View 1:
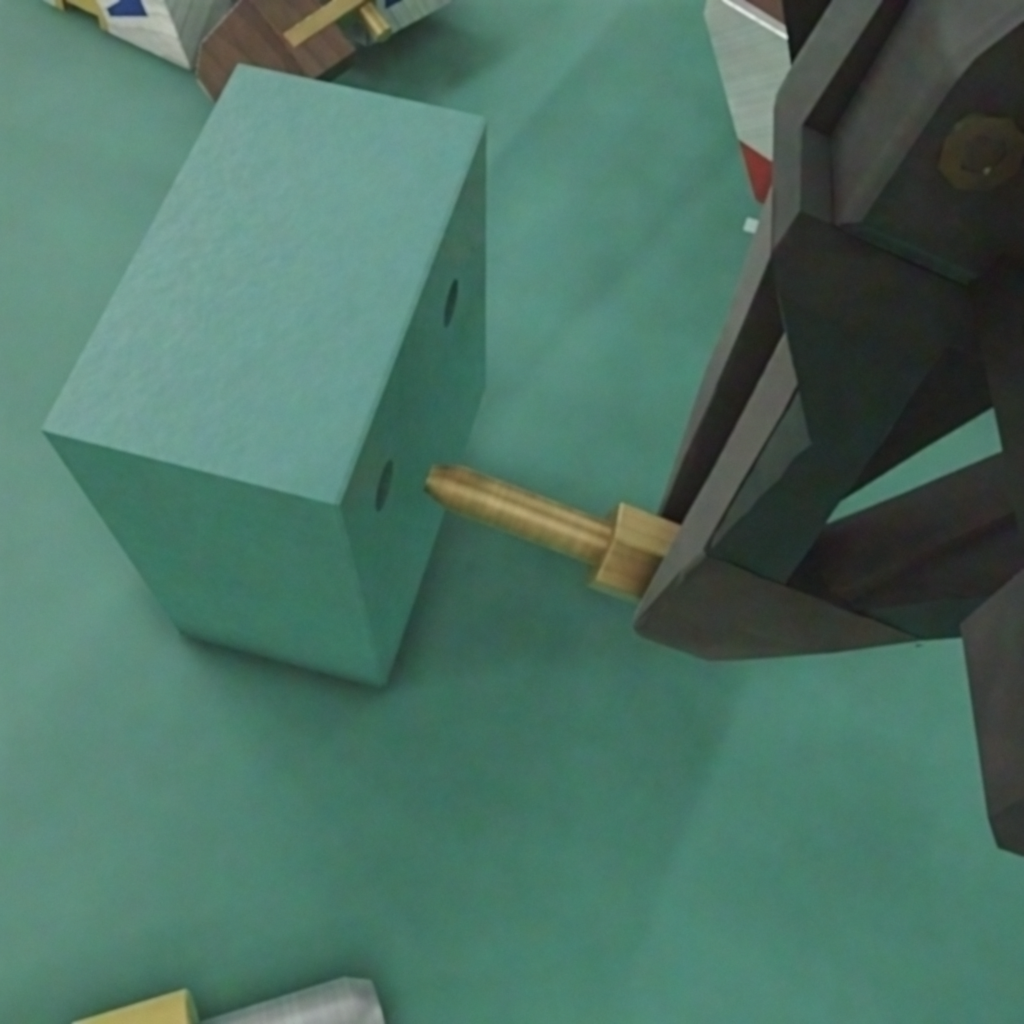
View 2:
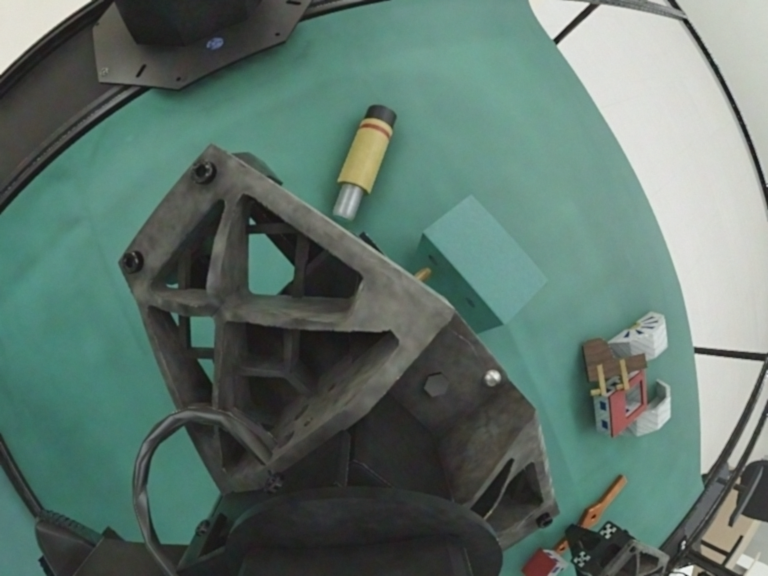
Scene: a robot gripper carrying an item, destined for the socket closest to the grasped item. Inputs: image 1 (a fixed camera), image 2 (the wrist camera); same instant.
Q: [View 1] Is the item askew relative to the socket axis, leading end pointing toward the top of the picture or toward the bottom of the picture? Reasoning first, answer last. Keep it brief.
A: Leading end at [427, 477]
30 mm back along its center line: [640, 558]
If it were straight, that would be at [655, 534]
The difference has a component of 27.2 px toward the bottom of the picture
At about 7.74 px/mm, that's 27.2 / 7.74 = 3.5 mm
Its back end leans asin(3.5 / 30) = 7° that way, so its leading end points toward the top of the picture
Answer: Up
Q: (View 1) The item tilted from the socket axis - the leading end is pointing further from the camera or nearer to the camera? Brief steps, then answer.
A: If it were straight, the item would be seen about 80° from end-on
It's seen about 92° from end-on
Its back end leans 92 - 80 = 12° further from the camera, so its leading end points nearer to the camera
Answer: Nearer
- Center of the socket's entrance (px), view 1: [384, 485]
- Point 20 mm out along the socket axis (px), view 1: [535, 523]
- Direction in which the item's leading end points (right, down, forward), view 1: [-0.93, -0.35, -0.12]
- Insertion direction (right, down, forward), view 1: [-0.97, -0.24, 0.10]
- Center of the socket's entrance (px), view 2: [432, 260]
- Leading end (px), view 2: [429, 269]
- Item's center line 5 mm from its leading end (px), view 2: [422, 276]
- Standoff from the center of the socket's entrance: 4.9 mm
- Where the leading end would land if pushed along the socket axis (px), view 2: [436, 264]
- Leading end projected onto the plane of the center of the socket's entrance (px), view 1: [391, 468]
